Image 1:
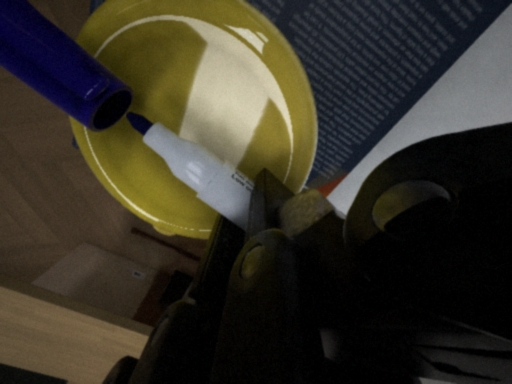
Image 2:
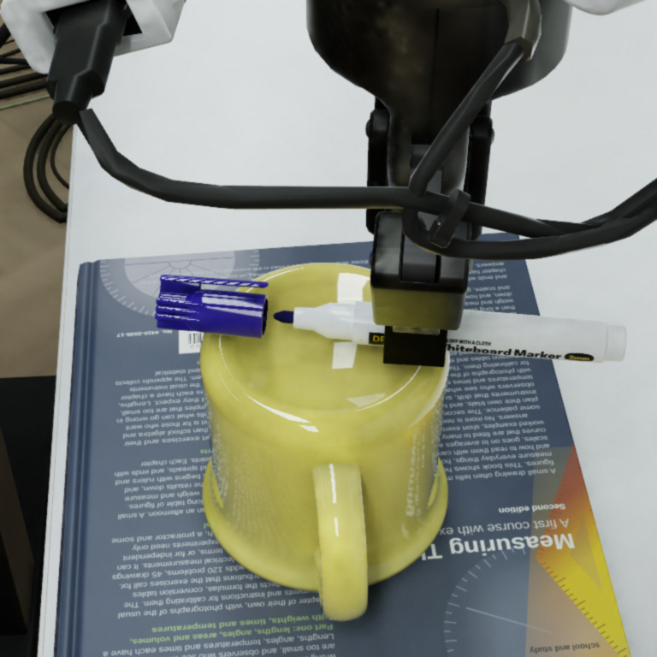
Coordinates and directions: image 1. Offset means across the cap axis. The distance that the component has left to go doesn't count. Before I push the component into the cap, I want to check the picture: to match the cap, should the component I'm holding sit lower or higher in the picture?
lower
